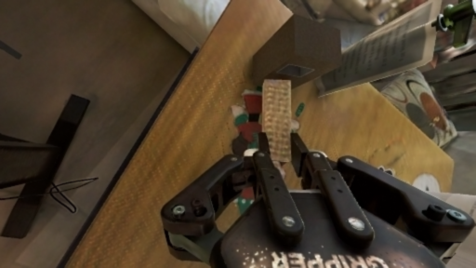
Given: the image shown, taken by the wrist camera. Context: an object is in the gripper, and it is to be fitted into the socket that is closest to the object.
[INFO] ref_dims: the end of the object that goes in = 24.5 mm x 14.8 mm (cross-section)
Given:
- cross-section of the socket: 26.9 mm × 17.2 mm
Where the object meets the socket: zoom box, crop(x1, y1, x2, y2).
crop(220, 40, 370, 190)
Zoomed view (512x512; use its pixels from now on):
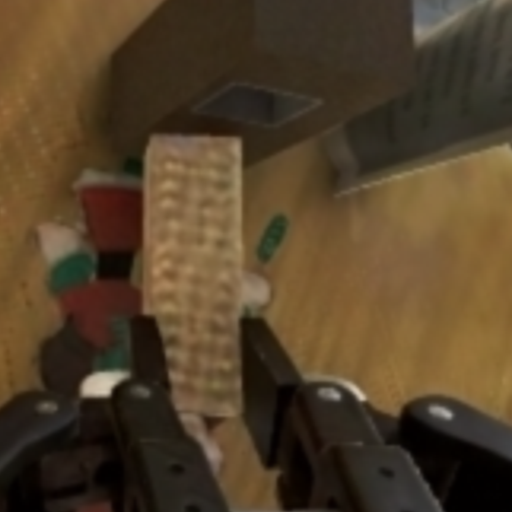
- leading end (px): (190, 146)
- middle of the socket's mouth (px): (256, 106)
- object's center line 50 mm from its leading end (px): (191, 320)
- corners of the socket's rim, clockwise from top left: (195, 110), (235, 83), (319, 101), (273, 125)
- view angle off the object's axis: 65 degrees
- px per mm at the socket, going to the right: 3.9
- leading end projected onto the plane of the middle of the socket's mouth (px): (189, 122)

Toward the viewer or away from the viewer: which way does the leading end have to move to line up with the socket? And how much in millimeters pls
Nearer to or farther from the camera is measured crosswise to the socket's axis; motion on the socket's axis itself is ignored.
toward, 6.5 mm

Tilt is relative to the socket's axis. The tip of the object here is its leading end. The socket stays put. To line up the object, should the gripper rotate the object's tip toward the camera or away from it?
Rotate the tip 5° toward the camera.

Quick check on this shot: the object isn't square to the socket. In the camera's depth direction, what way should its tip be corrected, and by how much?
Toward the camera, 5°

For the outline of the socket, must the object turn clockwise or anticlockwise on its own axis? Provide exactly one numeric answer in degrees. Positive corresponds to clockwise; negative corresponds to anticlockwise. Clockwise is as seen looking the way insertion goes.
23

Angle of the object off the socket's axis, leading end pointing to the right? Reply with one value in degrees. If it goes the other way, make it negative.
1

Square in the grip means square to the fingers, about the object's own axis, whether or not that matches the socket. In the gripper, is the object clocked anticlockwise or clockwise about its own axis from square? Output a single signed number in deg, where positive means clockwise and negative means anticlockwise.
1
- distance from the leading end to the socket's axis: 18.9 mm
